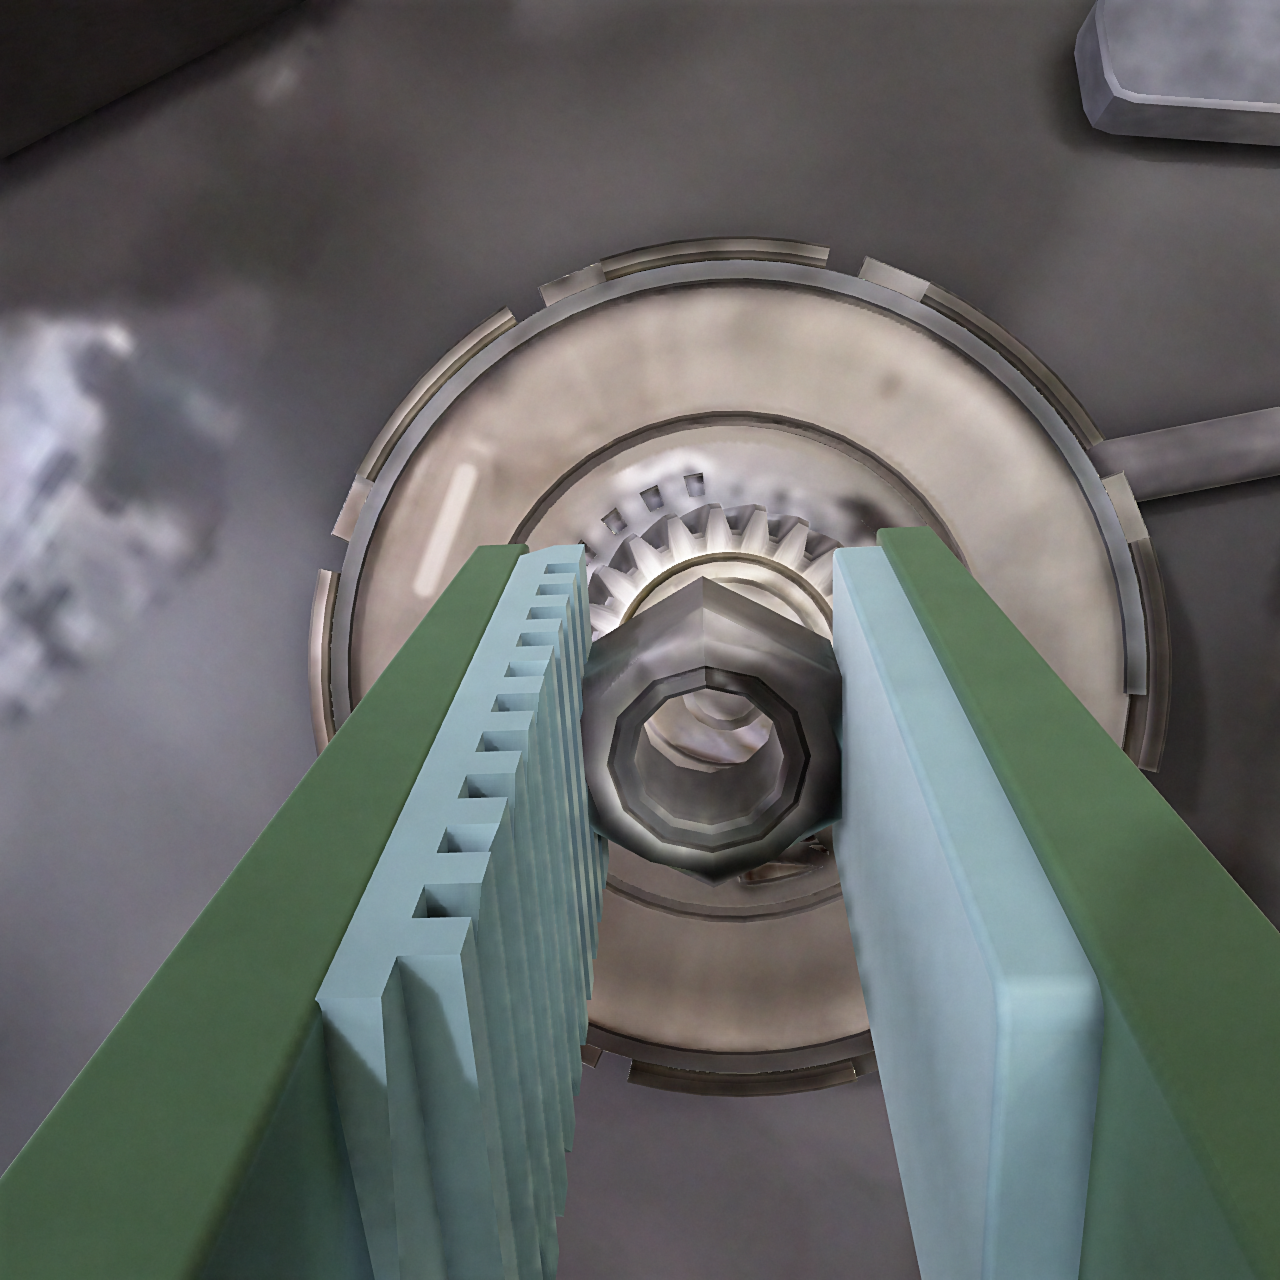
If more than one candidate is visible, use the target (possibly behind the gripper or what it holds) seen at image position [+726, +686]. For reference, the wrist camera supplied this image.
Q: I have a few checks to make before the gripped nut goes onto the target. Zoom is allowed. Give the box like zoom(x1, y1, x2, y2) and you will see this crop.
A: zoom(500, 360, 950, 810)
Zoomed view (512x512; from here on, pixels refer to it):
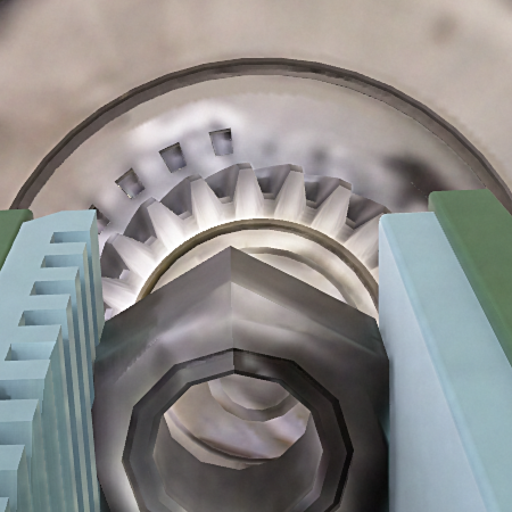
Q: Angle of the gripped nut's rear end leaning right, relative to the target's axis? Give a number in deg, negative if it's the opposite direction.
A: +1
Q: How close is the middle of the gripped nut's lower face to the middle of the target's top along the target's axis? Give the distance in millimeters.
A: Can't tell exactly when looking along the axis: roughly 31 to 43 mm. A side view would settle it.
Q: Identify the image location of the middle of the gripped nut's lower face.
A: (236, 399)
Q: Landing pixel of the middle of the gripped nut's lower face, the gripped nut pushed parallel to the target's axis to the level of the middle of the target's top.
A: (244, 371)
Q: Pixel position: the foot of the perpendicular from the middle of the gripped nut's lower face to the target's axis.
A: (255, 398)
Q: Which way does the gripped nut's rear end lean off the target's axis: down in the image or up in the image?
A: Down
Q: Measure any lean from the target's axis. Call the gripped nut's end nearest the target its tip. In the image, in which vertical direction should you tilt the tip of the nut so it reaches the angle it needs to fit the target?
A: Down
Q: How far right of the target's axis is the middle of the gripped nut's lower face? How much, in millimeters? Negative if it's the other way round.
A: -1.1
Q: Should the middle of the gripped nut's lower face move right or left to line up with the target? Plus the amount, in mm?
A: 1.1 mm right
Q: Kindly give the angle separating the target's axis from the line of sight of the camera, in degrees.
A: 3
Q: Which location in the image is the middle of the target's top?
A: (257, 371)
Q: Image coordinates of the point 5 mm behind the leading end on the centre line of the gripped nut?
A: (237, 432)
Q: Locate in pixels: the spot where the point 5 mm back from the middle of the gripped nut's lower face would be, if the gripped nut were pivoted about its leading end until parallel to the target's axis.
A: (234, 405)
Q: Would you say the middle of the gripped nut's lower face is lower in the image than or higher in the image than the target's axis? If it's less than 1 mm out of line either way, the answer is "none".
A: none
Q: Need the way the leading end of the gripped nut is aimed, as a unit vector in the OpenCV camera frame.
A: [0.05, -0.32, 0.95]
